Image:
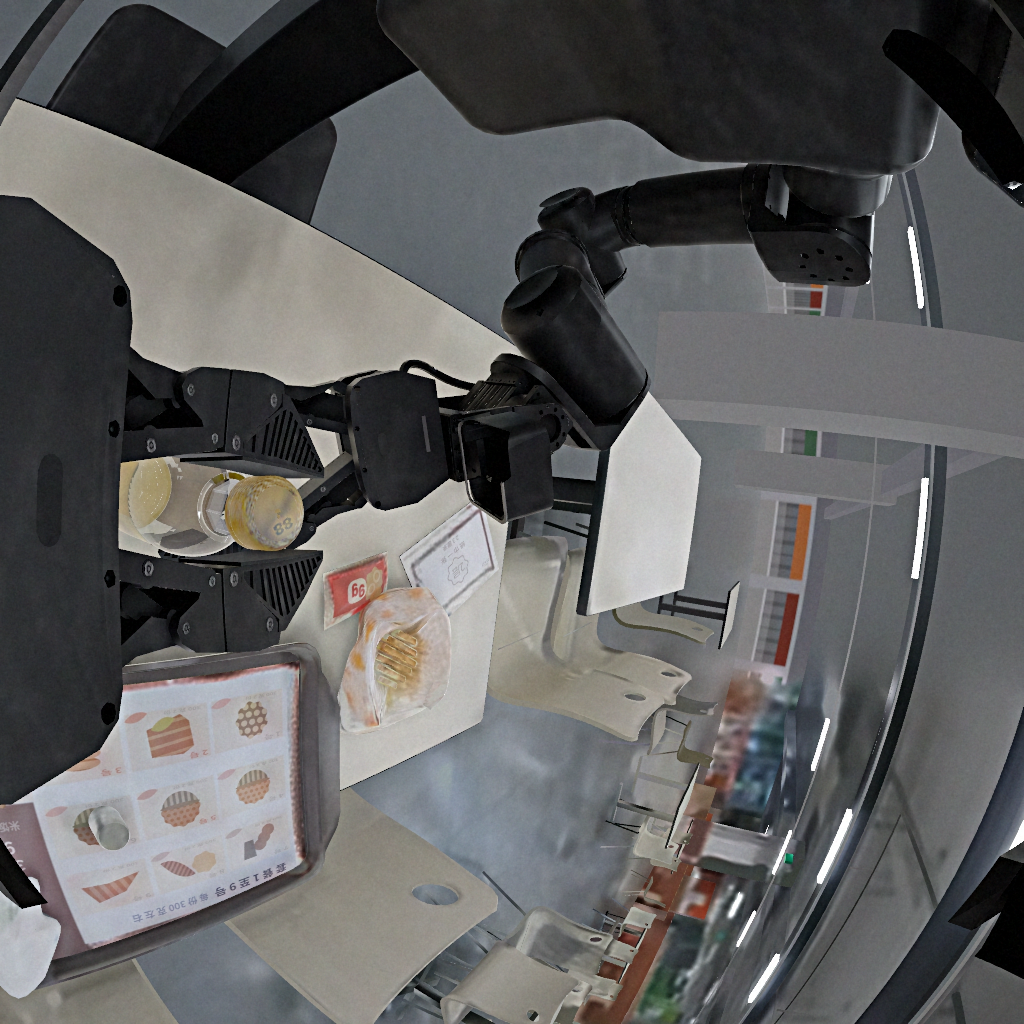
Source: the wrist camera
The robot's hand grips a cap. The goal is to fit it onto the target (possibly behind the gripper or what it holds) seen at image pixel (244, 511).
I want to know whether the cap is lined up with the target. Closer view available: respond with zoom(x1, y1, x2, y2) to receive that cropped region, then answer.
zoom(190, 460, 300, 570)
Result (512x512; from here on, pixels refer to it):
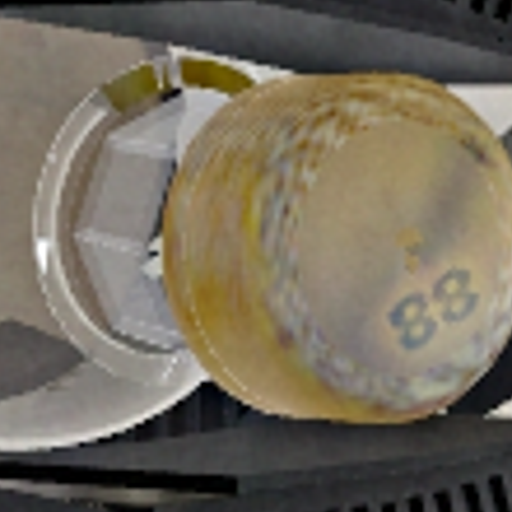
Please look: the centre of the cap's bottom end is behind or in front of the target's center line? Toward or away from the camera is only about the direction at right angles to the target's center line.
Behind
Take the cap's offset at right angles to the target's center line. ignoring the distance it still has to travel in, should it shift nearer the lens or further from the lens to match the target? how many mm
nearer the lens, 2.3 mm
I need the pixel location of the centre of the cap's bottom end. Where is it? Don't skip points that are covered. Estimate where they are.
(301, 245)
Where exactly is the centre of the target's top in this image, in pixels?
(251, 239)
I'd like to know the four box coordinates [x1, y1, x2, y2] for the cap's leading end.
[158, 75, 434, 415]
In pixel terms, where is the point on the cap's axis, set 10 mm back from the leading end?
(360, 247)
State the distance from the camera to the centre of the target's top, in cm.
22.5 cm
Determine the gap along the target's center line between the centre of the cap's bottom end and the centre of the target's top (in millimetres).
5.4
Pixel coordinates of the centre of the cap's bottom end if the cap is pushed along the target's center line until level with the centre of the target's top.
(272, 240)
